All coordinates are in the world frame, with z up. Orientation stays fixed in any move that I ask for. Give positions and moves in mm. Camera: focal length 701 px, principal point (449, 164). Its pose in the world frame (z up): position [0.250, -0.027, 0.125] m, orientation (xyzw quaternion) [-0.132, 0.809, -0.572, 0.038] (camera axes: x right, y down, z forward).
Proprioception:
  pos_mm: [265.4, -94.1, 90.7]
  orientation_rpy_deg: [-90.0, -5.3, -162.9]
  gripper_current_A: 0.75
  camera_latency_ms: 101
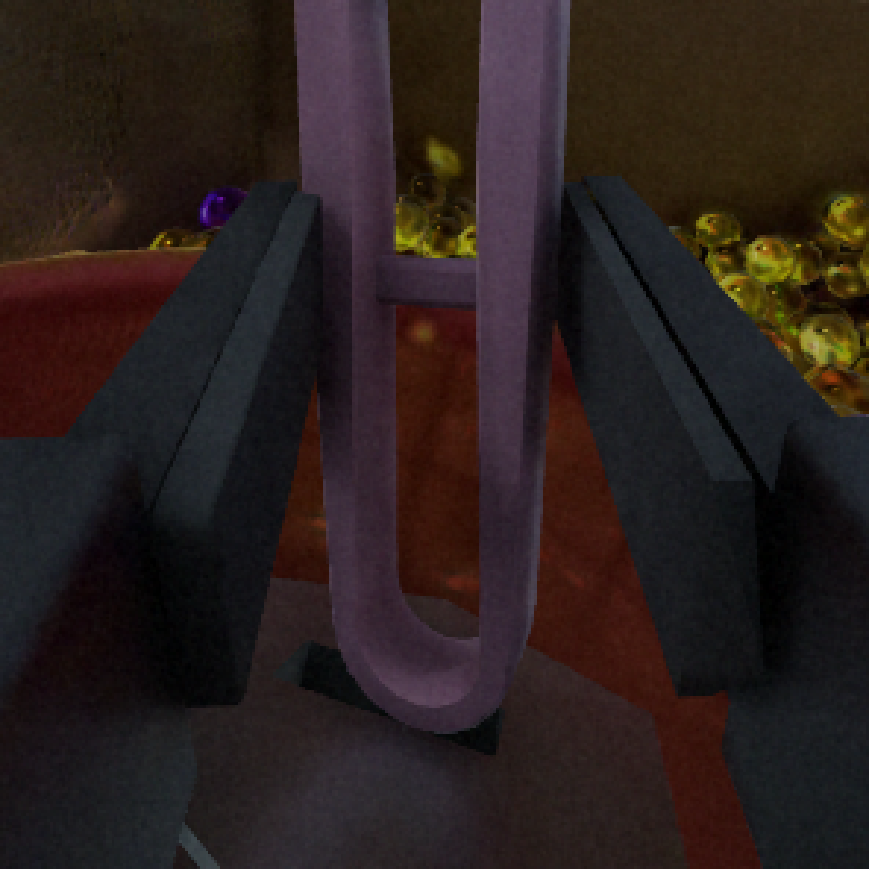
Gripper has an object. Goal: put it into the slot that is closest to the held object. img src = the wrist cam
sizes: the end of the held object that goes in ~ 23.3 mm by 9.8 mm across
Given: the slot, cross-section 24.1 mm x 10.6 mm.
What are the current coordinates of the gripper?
[265.4, -94.1, 90.7]
